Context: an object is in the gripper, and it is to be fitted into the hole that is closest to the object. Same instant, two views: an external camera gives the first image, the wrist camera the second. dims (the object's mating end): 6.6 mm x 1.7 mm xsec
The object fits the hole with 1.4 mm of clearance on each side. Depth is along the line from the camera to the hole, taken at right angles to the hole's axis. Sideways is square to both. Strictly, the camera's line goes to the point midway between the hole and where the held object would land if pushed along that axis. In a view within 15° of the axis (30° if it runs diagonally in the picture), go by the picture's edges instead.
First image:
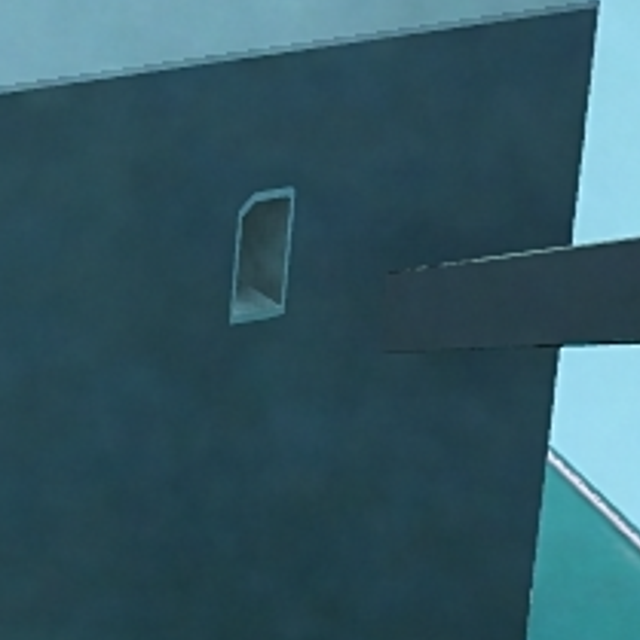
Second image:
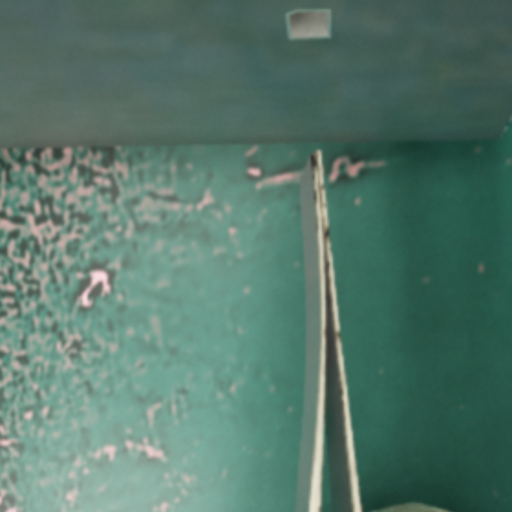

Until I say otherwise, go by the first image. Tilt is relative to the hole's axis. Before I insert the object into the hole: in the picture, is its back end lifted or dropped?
Lifted
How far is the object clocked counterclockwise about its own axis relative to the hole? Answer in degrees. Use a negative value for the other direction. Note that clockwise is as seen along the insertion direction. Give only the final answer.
-14.7
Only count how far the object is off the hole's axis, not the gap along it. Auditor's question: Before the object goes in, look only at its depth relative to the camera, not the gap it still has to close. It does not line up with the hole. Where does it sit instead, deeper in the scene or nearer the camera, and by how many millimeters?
Nearer the camera, 1 mm
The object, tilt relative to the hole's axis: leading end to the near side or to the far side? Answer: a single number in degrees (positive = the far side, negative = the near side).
12.2
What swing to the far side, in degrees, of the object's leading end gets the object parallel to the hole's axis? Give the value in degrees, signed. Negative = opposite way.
-12.2
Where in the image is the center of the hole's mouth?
(262, 255)
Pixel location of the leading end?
(385, 312)
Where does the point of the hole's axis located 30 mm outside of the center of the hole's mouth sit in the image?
(491, 397)
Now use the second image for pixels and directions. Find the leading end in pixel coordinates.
(310, 164)
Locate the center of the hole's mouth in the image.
(308, 24)
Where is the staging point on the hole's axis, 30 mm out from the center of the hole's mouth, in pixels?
(314, 283)
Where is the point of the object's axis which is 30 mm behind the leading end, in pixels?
(318, 405)
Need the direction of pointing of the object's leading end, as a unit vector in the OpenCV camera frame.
[-0.04, -0.92, 0.40]
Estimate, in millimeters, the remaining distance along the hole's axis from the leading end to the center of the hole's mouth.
17 mm
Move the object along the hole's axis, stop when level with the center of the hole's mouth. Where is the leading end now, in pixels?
(307, 20)
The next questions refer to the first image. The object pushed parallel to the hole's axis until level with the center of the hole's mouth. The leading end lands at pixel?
(262, 236)
